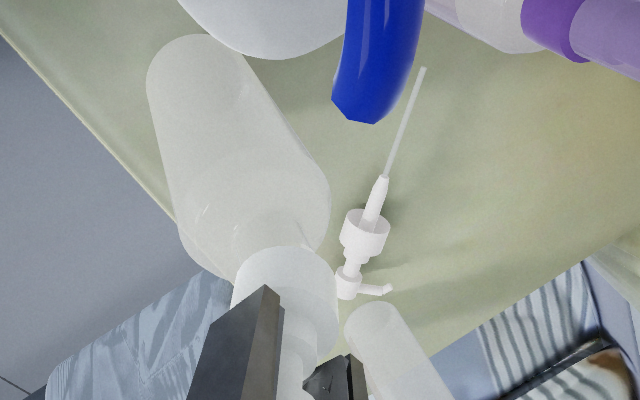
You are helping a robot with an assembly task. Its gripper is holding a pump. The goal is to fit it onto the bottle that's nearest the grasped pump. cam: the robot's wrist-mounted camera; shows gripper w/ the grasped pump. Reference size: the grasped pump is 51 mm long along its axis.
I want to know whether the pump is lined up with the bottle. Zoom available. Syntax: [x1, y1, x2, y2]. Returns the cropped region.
[160, 170, 380, 390]
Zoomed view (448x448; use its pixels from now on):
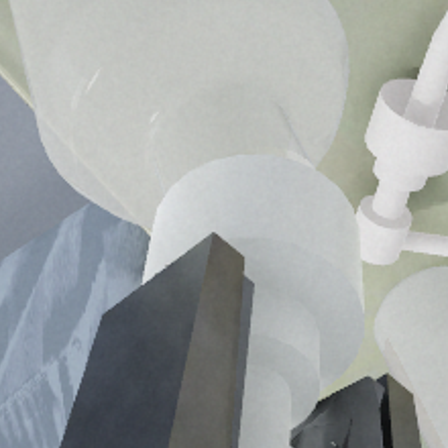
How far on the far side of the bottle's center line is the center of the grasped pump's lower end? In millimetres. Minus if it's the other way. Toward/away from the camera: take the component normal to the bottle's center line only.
-0.2
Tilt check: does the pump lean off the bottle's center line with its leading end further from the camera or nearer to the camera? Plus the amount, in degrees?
further, 8 degrees
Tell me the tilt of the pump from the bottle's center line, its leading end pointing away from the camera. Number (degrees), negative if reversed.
8
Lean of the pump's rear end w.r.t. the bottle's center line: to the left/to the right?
left
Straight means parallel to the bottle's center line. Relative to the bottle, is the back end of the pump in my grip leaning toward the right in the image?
No
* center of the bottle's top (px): (222, 145)
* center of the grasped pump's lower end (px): (256, 236)
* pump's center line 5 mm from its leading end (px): (253, 264)
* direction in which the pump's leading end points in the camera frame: [0.02, -0.52, 0.86]
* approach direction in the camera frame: [-0.33, -0.52, 0.78]
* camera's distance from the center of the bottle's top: 15.4 cm
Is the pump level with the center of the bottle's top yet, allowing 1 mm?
no
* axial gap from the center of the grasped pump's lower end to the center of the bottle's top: 18.6 mm
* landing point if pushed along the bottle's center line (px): (217, 146)
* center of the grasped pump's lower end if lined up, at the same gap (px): (262, 235)
